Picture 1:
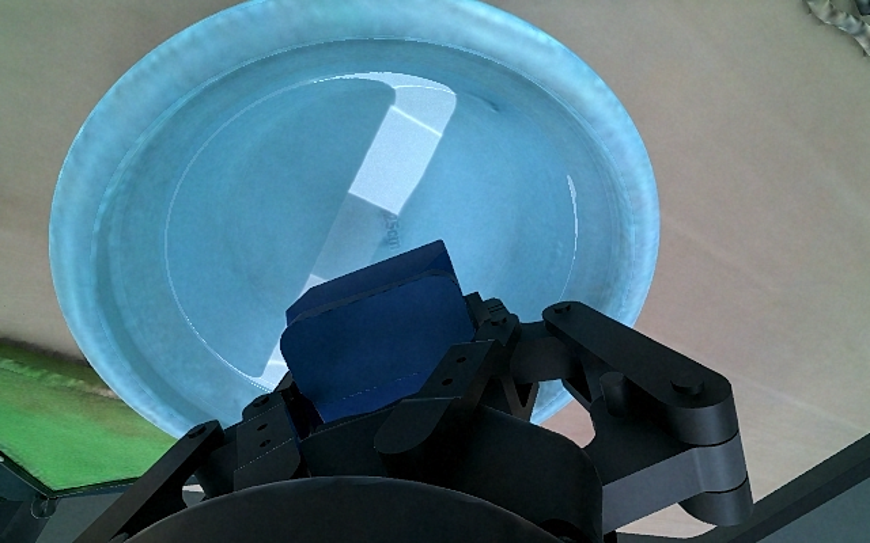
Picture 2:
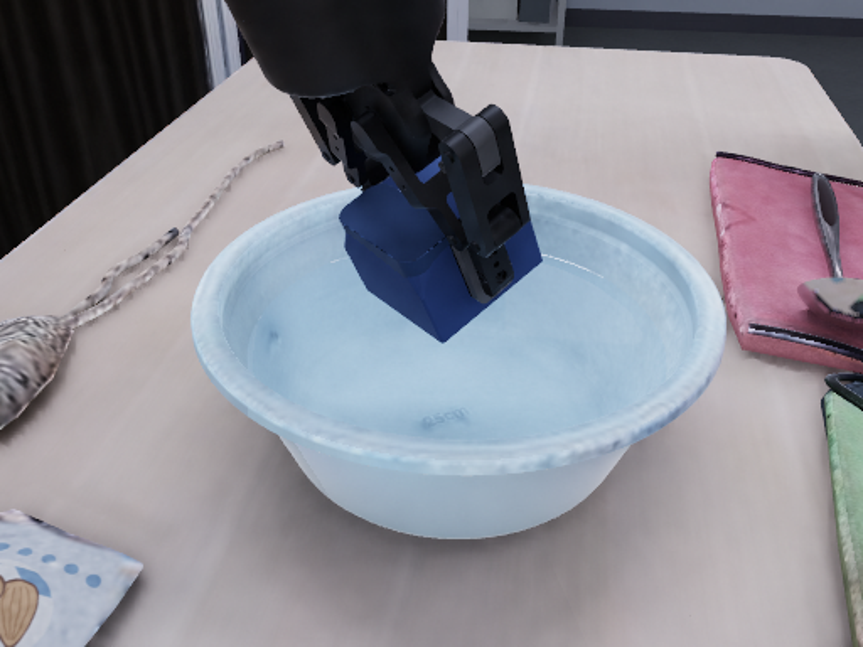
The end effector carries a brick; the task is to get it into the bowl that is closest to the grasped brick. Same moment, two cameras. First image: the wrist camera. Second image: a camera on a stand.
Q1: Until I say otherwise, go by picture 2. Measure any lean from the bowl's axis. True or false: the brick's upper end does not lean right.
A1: true
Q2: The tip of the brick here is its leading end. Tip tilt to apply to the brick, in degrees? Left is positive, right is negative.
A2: +17°
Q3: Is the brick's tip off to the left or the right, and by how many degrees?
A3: The right, 17°
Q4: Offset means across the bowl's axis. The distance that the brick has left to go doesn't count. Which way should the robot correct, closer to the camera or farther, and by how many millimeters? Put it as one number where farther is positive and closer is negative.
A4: -1.2 mm
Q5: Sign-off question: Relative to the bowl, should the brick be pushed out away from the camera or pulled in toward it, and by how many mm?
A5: In toward the camera, 1.2 mm
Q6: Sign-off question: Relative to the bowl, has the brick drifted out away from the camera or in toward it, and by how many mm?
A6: Out away from the camera, 1.2 mm
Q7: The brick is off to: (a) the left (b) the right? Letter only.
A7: a
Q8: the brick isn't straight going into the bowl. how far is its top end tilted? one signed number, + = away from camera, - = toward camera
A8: -15°
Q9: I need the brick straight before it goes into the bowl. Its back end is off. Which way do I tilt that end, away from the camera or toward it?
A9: Away from the camera.
